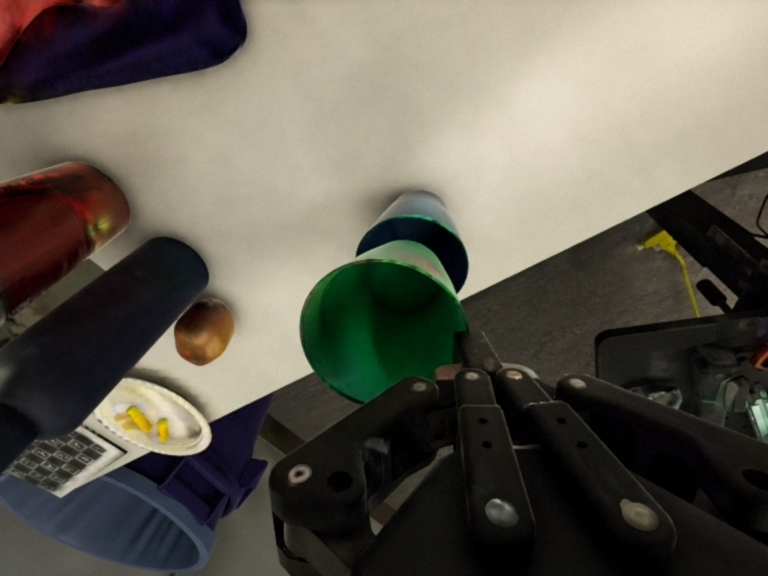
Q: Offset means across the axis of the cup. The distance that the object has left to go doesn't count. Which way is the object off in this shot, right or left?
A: It's off to the left.
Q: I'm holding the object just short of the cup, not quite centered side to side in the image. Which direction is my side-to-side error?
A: Leftward.
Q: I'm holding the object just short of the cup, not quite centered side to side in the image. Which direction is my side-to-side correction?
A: Rightward.
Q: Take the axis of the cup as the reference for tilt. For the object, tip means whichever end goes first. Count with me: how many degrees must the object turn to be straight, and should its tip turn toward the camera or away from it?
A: 13 degrees, toward the camera.
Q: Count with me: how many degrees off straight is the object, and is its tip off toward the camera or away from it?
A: 13 degrees, away from the camera.
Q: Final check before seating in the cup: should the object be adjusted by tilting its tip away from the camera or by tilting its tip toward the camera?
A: It should be adjusted by tilting its tip 13° toward the camera.
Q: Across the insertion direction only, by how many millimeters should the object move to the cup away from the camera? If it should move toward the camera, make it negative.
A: +4.4 mm
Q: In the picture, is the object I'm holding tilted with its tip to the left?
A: No
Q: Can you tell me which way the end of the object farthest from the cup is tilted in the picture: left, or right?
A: Left
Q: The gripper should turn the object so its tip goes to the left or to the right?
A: So the tip goes to the left.
